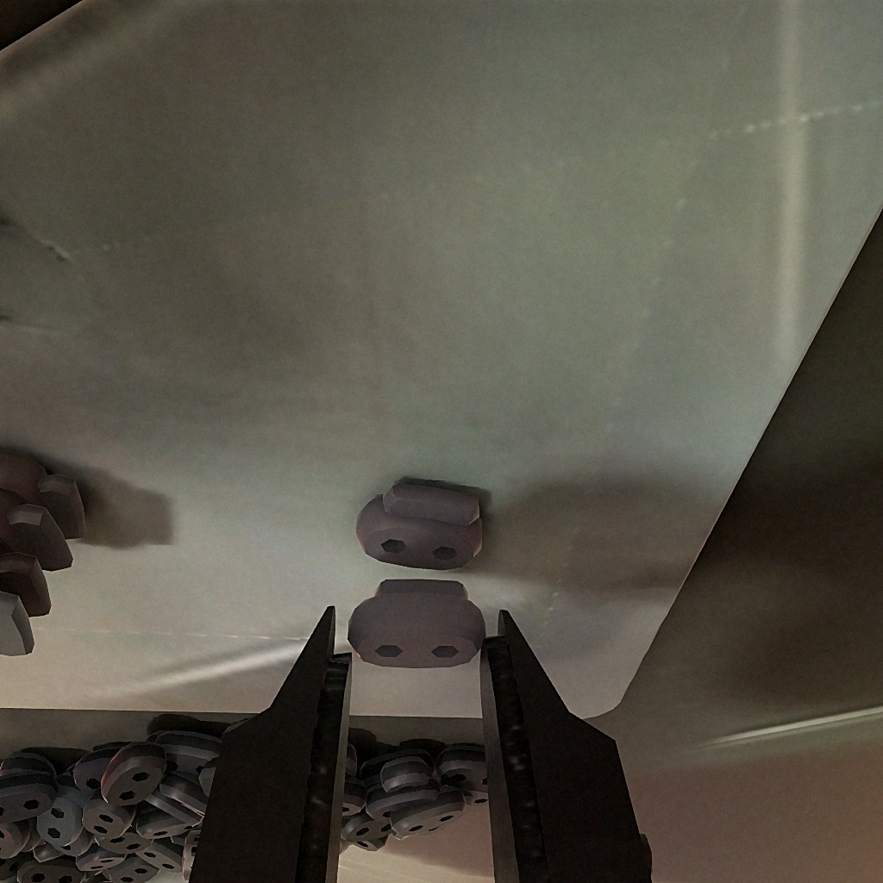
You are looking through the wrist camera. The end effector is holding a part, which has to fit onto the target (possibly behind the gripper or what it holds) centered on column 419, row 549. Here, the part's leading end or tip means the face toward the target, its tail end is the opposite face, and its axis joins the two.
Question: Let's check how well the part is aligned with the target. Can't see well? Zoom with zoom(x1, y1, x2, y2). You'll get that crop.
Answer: zoom(300, 460, 510, 670)
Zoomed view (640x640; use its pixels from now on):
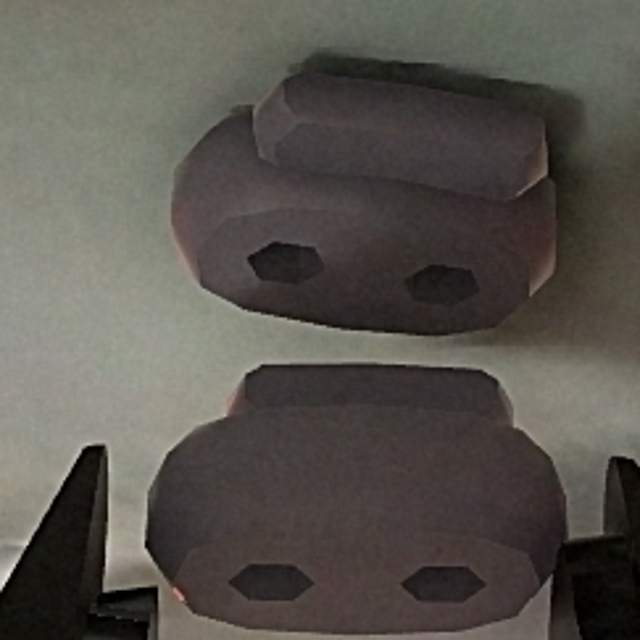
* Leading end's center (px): (358,462)
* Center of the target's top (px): (364,273)
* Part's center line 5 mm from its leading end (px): (357,545)
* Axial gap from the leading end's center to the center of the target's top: 10.8 mm
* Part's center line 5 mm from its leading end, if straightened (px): (356,546)
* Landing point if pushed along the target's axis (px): (360,292)
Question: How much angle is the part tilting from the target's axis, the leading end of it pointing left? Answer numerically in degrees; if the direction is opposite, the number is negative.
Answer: +1
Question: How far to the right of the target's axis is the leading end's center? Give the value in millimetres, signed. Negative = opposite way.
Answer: -0.2
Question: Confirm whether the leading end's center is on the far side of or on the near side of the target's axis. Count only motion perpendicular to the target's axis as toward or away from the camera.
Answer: Far side
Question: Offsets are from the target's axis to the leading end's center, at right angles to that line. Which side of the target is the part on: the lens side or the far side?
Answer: the far side
